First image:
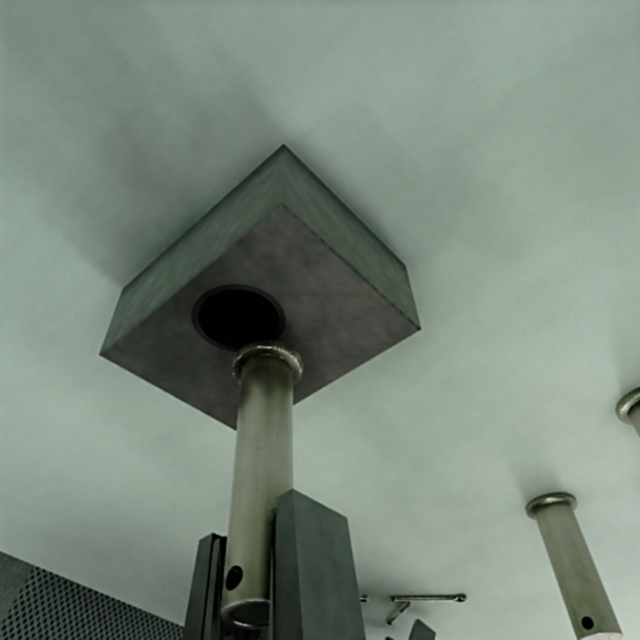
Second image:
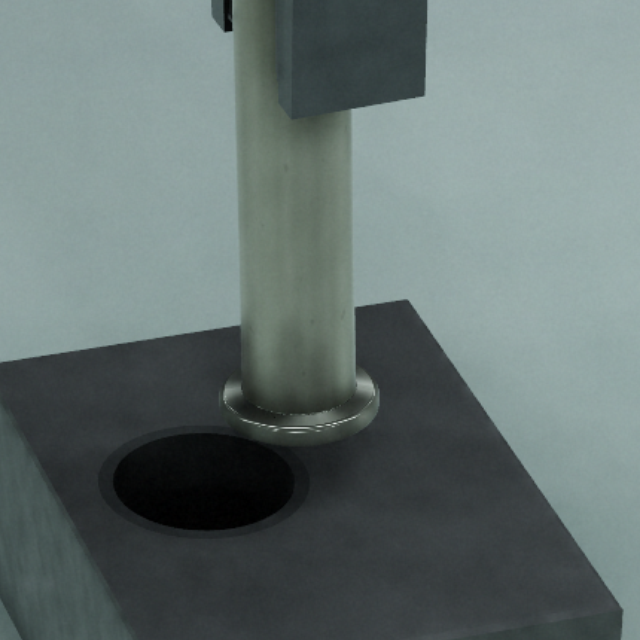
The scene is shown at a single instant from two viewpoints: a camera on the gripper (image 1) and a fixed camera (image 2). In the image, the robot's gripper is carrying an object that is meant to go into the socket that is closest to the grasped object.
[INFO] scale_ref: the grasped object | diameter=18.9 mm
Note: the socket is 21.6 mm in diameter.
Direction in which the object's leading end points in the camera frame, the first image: [-0.05, -0.65, 0.76]
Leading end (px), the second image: (299, 408)
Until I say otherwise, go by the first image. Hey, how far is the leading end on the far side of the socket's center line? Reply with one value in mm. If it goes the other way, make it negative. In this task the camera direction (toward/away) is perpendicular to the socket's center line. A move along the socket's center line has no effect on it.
7.8
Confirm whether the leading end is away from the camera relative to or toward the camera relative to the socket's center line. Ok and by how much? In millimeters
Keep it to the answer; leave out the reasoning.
Away, 7.8 mm
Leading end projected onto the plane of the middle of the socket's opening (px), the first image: (268, 342)
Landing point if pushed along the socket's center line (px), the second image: (297, 467)
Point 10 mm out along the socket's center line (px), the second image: (205, 409)
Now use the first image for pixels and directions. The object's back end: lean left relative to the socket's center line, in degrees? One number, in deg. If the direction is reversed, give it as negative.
0
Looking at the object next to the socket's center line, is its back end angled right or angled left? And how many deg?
0°
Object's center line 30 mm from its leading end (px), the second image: (294, 183)
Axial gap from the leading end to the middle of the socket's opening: 8.3 mm
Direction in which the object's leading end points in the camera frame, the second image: [0.03, 0.85, 0.53]
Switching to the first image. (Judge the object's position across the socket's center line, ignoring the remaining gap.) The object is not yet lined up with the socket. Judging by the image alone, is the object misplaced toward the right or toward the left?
Toward the right
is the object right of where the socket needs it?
yes
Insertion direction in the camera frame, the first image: [-0.04, -0.69, 0.72]
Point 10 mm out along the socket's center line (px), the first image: (235, 347)
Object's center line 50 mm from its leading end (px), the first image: (260, 544)
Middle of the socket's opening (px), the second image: (203, 481)
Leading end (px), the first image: (267, 364)
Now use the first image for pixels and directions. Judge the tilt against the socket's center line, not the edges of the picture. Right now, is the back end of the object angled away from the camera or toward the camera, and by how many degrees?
Toward the camera, 3 degrees
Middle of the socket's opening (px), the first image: (238, 320)
